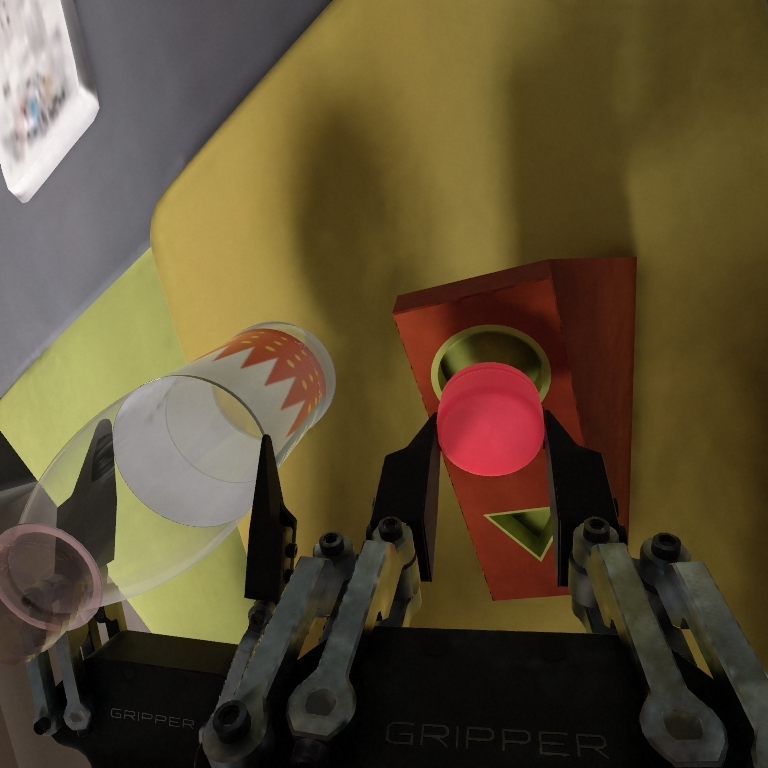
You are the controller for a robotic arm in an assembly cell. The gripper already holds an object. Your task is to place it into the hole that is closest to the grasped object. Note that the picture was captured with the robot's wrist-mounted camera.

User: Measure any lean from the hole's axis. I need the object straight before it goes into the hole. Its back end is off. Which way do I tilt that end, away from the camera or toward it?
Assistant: Away from the camera.
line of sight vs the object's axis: 31°
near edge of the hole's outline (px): (490, 331)
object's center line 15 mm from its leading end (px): (489, 431)
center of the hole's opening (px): (489, 377)
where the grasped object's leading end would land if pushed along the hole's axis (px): (490, 382)
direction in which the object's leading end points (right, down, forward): [0.16, -0.48, 0.86]
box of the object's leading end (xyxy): [440, 361, 540, 446]
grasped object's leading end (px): (489, 405)
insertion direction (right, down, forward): [0.16, -0.54, 0.83]
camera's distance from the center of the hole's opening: 20.6 cm
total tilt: 4°
